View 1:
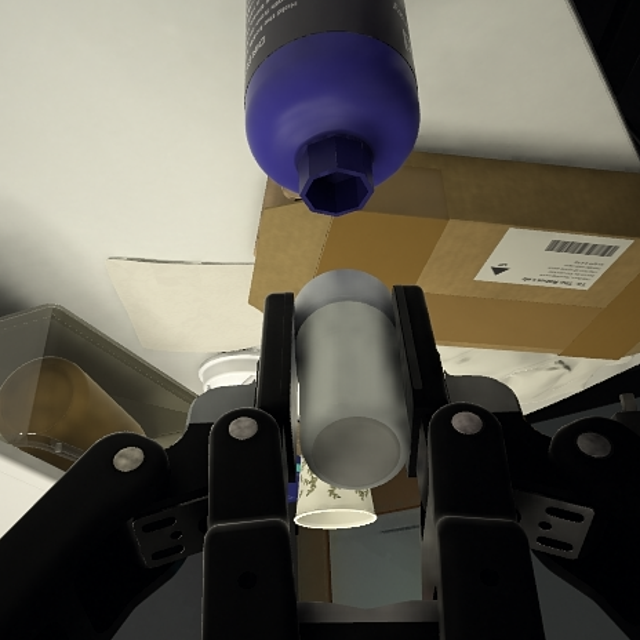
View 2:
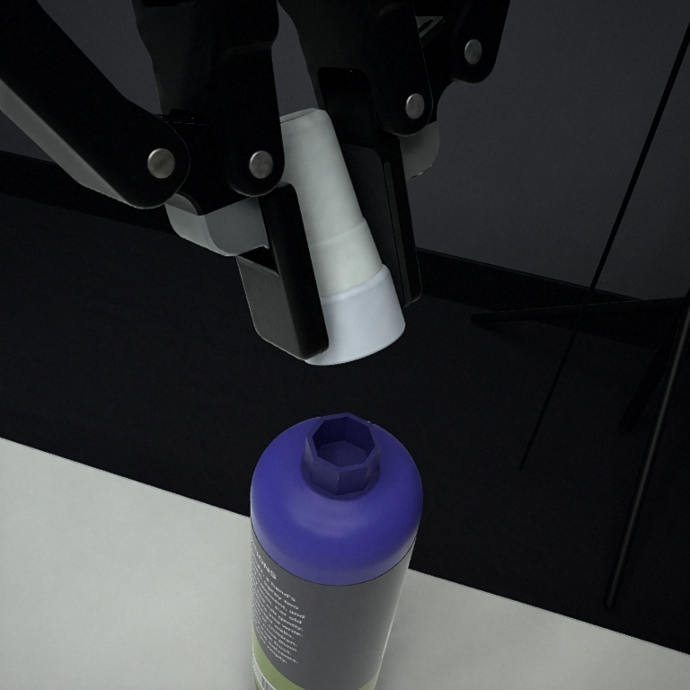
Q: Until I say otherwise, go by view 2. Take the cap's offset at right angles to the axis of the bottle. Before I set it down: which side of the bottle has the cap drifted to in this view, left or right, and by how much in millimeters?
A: Left, 1 millimeter

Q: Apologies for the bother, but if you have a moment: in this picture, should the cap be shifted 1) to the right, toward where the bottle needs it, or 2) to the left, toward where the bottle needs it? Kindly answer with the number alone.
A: 1

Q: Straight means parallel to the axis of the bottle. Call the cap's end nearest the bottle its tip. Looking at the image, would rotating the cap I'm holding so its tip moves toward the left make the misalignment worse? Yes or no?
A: No

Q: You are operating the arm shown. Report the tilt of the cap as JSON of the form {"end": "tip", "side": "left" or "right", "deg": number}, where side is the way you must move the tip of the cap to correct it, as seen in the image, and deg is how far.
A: {"end": "tip", "side": "left", "deg": 23.3}

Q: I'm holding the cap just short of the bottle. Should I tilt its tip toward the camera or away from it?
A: Away from the camera.
